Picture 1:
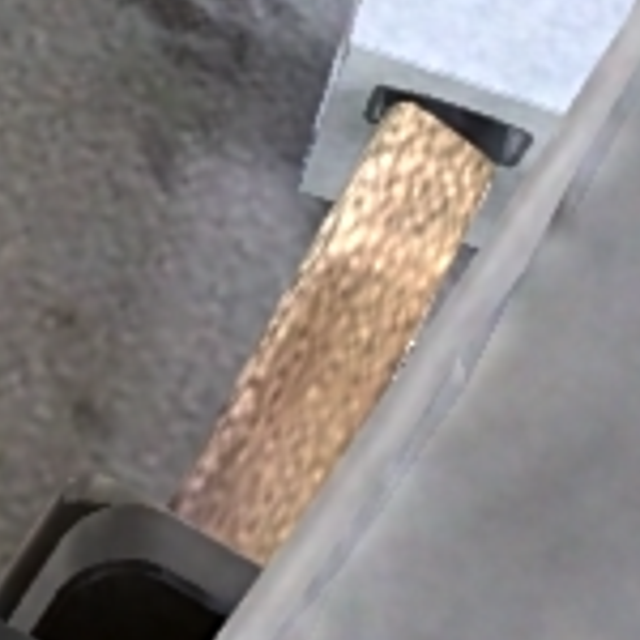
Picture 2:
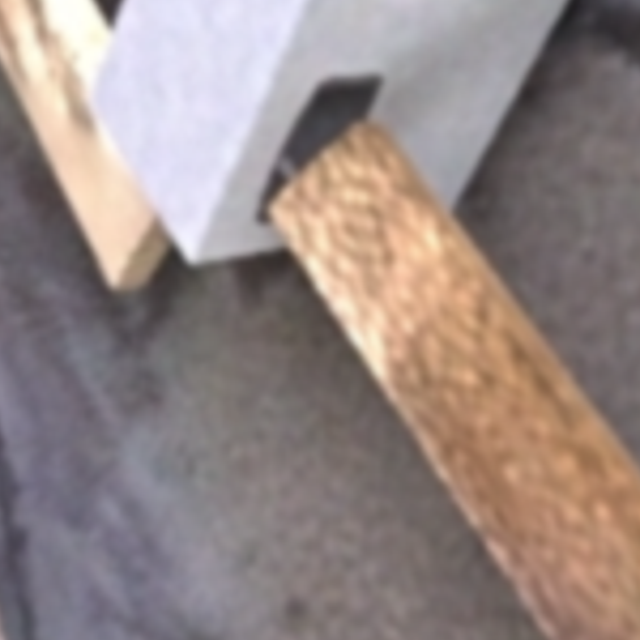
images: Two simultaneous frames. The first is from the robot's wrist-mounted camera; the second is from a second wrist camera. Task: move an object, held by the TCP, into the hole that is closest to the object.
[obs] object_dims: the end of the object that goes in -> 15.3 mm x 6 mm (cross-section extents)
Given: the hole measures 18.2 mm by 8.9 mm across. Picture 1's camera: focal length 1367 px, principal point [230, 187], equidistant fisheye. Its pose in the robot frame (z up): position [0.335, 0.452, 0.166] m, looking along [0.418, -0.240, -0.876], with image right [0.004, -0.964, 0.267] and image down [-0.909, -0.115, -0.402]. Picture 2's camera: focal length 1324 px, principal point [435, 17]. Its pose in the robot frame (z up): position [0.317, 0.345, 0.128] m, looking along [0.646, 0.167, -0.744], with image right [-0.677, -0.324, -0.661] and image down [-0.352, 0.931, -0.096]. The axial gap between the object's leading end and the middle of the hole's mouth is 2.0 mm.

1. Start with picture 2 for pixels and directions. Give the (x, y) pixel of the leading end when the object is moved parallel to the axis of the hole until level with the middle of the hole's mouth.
[313, 153]
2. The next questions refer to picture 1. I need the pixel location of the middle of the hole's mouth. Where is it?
[448, 125]
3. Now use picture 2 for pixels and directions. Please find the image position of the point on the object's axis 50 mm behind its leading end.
[615, 584]
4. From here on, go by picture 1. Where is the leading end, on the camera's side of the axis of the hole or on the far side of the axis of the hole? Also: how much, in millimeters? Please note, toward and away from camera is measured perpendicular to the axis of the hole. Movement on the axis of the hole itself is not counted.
Camera's side, 0.2 mm
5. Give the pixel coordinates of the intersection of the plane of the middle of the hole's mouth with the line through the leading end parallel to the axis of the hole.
[446, 124]
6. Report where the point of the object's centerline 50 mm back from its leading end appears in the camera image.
[254, 498]
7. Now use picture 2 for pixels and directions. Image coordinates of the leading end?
[323, 165]
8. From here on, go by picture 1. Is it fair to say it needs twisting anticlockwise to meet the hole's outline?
Yes
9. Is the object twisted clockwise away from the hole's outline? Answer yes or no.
Yes
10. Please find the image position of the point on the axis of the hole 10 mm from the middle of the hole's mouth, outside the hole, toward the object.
[431, 193]
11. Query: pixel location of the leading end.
[443, 137]
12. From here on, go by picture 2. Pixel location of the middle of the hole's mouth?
[315, 151]
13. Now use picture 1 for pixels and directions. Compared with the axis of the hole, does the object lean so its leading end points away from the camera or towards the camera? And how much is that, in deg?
Towards, 7 degrees
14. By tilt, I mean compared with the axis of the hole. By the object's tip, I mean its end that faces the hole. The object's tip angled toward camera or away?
toward
